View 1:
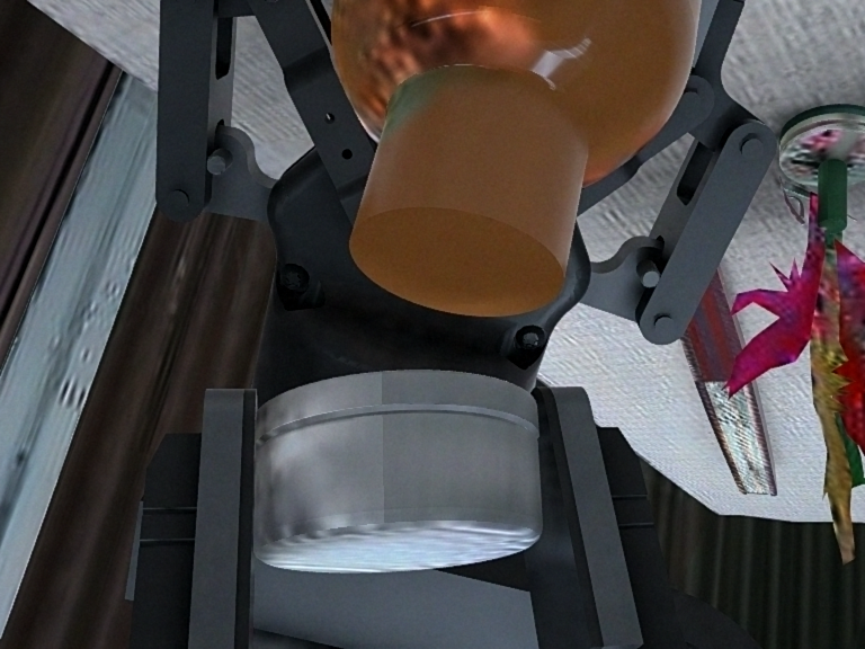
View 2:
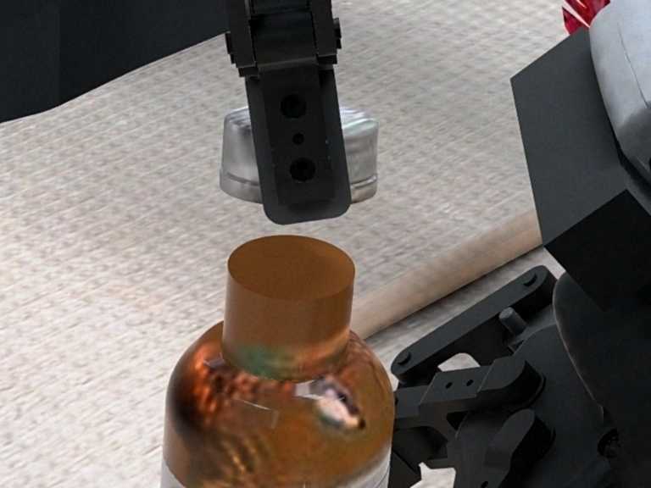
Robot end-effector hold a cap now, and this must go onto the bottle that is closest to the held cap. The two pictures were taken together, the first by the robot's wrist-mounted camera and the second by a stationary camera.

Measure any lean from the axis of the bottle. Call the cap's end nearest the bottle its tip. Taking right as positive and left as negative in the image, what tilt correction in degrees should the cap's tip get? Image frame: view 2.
-2°
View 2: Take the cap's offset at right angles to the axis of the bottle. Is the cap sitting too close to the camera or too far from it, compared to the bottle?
Too close
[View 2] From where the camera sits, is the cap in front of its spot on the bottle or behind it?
in front
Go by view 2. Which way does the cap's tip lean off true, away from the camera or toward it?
Toward
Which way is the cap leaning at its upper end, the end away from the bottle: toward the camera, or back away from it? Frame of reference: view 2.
Back away from it
